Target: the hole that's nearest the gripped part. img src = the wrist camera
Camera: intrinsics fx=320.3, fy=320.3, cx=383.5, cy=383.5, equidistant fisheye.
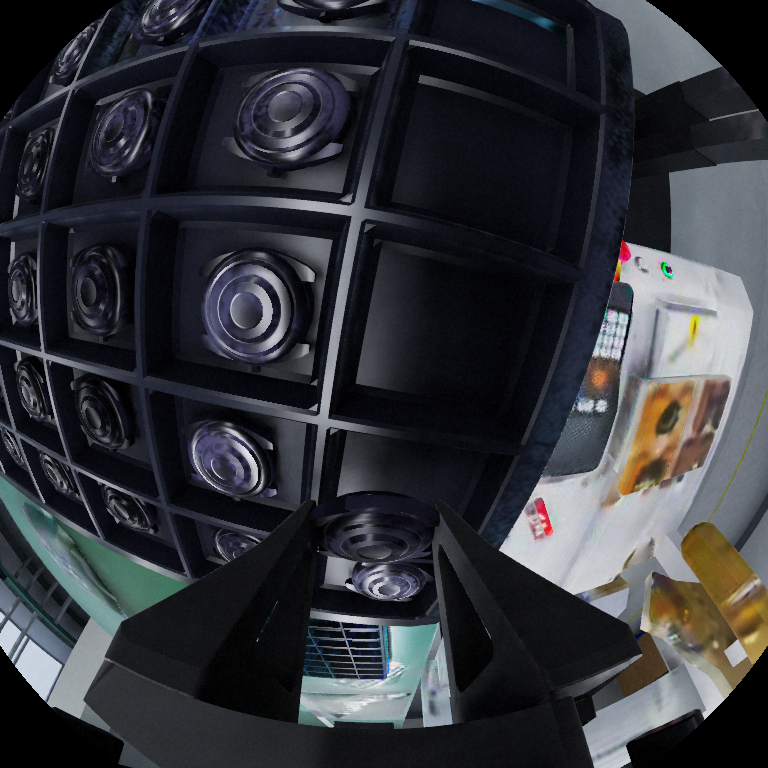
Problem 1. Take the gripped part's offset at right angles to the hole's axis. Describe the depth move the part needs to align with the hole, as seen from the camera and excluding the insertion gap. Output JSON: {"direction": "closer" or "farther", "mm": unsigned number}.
{"direction": "farther", "mm": 5}

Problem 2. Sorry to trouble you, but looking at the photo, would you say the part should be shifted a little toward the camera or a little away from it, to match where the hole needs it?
away

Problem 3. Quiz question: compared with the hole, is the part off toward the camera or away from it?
Toward it

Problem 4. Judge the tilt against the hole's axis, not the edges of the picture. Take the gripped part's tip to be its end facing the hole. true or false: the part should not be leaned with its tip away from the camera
false

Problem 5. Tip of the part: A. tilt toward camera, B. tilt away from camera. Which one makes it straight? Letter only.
B

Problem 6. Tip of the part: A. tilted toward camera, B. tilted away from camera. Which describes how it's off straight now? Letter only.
A

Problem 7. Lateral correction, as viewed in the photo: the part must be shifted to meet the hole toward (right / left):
Right

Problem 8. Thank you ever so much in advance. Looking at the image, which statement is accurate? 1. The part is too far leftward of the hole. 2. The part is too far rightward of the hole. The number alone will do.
1
